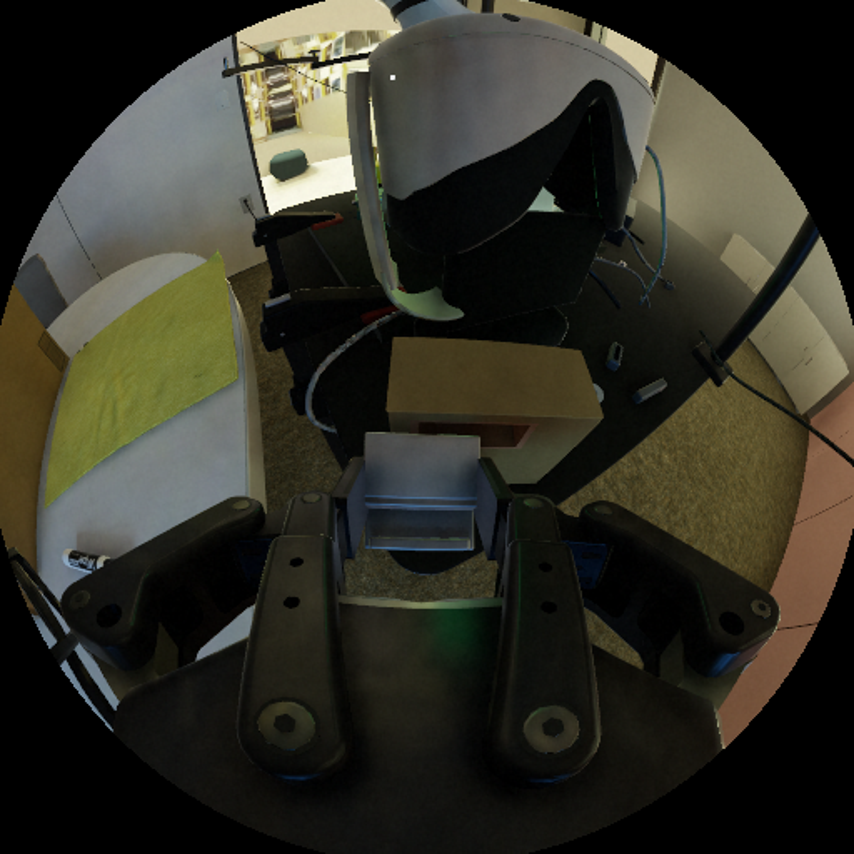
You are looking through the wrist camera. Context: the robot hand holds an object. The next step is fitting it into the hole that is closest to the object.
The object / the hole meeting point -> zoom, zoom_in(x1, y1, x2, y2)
zoom_in(220, 300, 590, 670)
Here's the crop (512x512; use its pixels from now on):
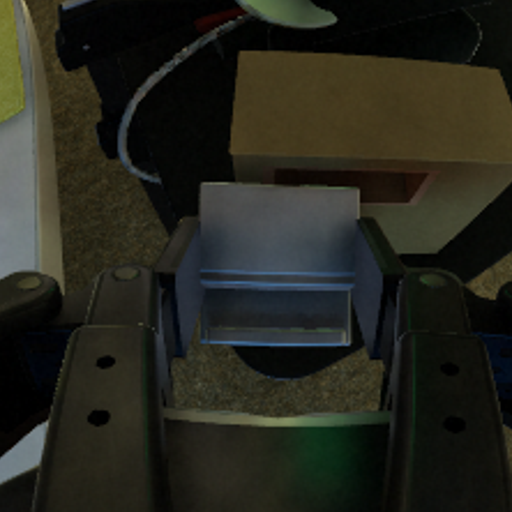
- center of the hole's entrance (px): x=348, y=187
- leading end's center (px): x=279, y=195
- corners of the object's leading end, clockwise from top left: x=200, y=180, x=360, y=185, x=346, y=207, x=208, y=203
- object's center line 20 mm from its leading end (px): x=277, y=264
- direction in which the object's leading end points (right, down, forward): [0.01, -0.93, 0.38]
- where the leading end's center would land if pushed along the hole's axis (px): x=279, y=186

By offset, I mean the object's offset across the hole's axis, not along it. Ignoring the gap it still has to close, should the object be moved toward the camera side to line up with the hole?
No

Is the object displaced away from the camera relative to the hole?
No

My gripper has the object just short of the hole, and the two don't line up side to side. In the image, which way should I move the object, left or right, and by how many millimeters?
Right, 20.0 mm

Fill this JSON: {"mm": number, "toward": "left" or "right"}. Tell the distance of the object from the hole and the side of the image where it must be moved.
{"mm": 20.0, "toward": "right"}

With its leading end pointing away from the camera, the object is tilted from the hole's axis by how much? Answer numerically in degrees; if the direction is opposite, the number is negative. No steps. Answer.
-7

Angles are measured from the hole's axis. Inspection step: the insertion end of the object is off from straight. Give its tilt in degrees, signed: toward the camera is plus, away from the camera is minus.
7°

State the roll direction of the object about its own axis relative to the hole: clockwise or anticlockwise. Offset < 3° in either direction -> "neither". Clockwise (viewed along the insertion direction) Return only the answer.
neither

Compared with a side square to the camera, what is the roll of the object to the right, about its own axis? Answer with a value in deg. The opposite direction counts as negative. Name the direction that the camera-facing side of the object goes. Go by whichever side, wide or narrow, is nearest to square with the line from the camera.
2
